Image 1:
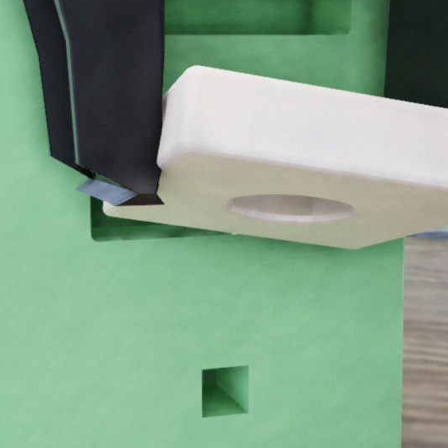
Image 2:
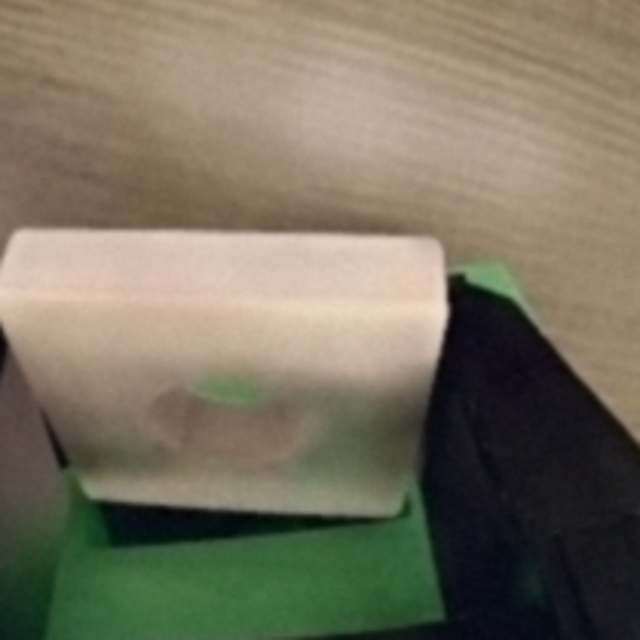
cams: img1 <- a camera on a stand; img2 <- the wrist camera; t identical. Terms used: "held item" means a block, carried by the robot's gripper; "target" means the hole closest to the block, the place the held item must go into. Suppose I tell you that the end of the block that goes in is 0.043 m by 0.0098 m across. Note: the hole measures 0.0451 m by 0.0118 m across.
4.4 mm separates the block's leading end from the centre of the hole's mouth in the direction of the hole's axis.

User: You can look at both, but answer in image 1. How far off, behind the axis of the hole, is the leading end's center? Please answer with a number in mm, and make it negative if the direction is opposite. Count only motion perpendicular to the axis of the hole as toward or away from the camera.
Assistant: 0
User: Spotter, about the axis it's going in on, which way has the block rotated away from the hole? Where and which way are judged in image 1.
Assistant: Clockwise
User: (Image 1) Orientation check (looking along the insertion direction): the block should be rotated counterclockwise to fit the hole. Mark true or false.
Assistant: True
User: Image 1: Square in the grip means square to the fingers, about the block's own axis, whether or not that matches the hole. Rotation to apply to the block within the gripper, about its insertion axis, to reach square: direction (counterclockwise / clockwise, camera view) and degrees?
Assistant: counterclockwise, 10°
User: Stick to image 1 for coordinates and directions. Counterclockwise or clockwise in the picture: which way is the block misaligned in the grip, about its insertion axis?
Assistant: clockwise
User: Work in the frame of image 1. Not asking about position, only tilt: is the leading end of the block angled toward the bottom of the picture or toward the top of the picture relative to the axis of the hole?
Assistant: down
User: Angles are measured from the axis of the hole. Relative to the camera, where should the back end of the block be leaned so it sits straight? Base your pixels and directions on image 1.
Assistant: Away from the camera
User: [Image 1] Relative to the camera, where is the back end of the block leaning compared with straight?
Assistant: Toward the camera
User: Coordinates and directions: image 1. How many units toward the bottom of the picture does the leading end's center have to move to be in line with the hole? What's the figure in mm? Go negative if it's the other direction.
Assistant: 0
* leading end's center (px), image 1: [234, 204]
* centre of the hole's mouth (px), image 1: [224, 199]
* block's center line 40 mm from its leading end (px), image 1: [356, 144]
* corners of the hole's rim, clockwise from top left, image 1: [89, 168], [349, 159], [348, 228], [91, 242]
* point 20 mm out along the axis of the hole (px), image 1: [273, 212]
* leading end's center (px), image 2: [243, 481]
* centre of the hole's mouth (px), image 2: [245, 504]
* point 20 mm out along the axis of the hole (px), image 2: [232, 399]
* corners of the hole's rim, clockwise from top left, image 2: [90, 487], [396, 455], [413, 516], [83, 549]
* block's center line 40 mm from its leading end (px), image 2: [213, 293]
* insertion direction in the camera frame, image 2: [0.11, 0.84, 0.53]
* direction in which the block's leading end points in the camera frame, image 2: [0.11, 0.66, 0.74]
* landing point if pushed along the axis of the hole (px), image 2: [245, 502]
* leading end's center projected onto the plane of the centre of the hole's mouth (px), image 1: [224, 201]
